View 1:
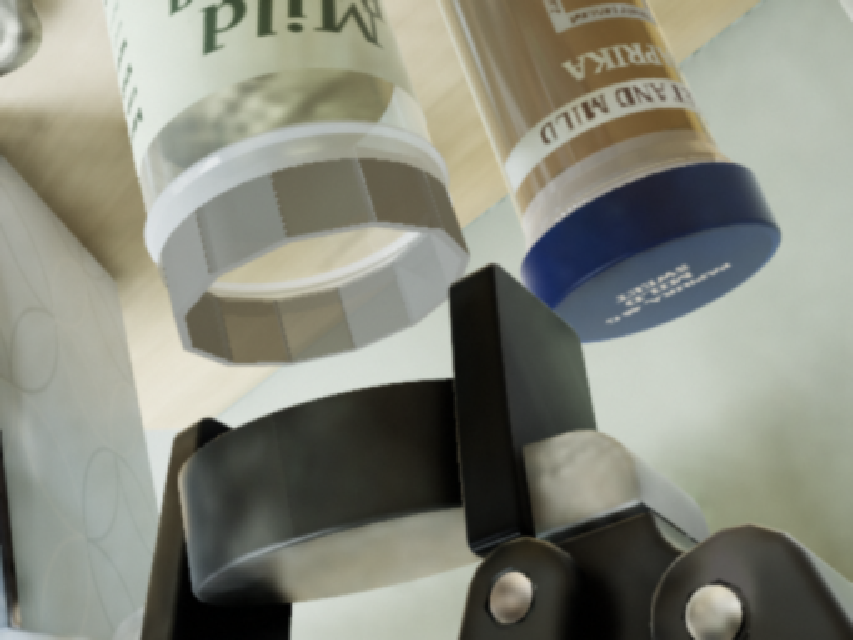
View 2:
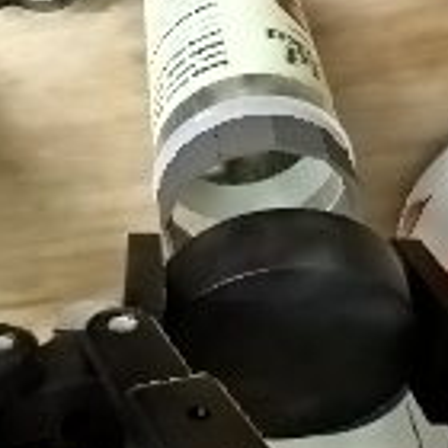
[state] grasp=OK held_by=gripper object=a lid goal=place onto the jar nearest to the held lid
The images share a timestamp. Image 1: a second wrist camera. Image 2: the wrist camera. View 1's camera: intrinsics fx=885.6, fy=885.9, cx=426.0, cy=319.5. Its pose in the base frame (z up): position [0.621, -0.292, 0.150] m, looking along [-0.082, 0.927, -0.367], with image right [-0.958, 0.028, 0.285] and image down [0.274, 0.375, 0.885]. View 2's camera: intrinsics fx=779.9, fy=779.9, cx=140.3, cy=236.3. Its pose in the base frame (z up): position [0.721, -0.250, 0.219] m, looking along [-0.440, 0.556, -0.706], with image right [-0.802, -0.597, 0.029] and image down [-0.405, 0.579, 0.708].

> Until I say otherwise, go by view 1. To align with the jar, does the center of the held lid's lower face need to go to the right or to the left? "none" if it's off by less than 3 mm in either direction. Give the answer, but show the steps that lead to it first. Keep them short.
Leading end at [365, 450], jar at [326, 303]
Gap along the axis ≈ 23.5 mm
Pushed straight on, it lands at [325, 304]
Its miss has a component of 1.9 px to the left
Scale that way ≈ 6.67 px/mm
Offset = 1.9 / 6.67 = 0.3 mm
So: none
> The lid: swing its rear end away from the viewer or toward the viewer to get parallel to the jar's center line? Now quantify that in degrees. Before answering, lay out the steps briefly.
Leading end at [365, 450]
10 mm back along its center line: [379, 520]
If it were straight, that would be at [384, 519]
The difference has a component of 0.4 px toward the viewer
At about 1.32 px/mm, that's 0.4 / 1.32 = 0.3 mm
Its rear end leans asin(0.3 / 10) = 2° that way, so its leading end points away from the viewer
So: 2° away
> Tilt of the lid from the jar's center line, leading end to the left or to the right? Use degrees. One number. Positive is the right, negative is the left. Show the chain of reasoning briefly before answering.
Leading end at [365, 450]
10 mm back along its center line: [379, 520]
If it were straight, that would be at [384, 519]
The difference has a component of 4.9 px to the left
At about 7.36 px/mm, that's 4.9 / 7.36 = 0.7 mm
Its rear end leans asin(0.7 / 10) = 4° that way, so its leading end points to the right
So: 4
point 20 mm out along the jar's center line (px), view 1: [361, 426]
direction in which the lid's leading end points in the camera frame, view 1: [-0.22, -0.89, 0.40]
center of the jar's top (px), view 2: [261, 224]
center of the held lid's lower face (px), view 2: [275, 304]
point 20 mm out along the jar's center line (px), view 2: [274, 291]
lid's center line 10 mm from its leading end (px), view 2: [282, 342]
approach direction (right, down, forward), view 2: [-0.03, -0.71, 0.71]
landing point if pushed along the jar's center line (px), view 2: [260, 224]
